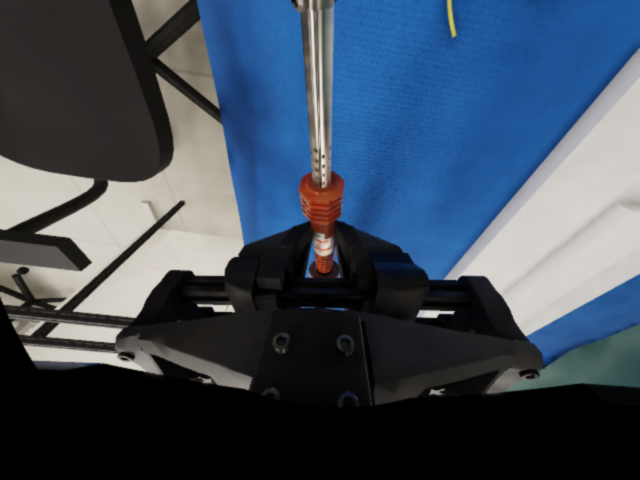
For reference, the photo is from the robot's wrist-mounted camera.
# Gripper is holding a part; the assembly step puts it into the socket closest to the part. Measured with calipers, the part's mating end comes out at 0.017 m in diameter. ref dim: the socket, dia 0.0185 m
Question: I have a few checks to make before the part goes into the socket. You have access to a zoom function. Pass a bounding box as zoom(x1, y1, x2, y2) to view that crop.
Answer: zoom(270, 210, 370, 310)
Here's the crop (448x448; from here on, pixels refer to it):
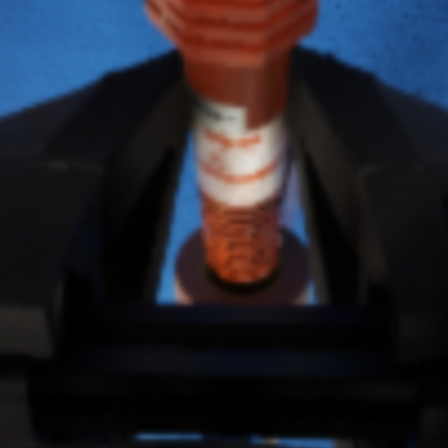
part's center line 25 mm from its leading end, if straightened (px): (242, 170)

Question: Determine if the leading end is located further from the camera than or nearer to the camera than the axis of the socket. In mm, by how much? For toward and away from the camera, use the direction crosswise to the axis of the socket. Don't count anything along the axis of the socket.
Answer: further, 0.6 mm

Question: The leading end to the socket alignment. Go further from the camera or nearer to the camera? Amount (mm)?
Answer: nearer, 0.6 mm
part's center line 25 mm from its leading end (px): (241, 199)

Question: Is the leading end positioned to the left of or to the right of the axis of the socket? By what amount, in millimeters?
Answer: right, 0.1 mm
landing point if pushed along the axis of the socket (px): (243, 262)
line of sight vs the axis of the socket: 40.9°
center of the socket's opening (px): (242, 264)
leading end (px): (242, 249)
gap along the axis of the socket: 4.3 mm

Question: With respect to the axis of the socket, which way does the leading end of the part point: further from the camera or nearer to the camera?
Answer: further

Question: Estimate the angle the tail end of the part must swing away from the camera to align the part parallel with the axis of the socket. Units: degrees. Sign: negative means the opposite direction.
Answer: +17.3
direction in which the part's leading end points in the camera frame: [0.03, 0.53, 0.85]

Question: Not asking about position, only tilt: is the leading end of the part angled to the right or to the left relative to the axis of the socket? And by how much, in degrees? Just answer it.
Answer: right, 0.6°
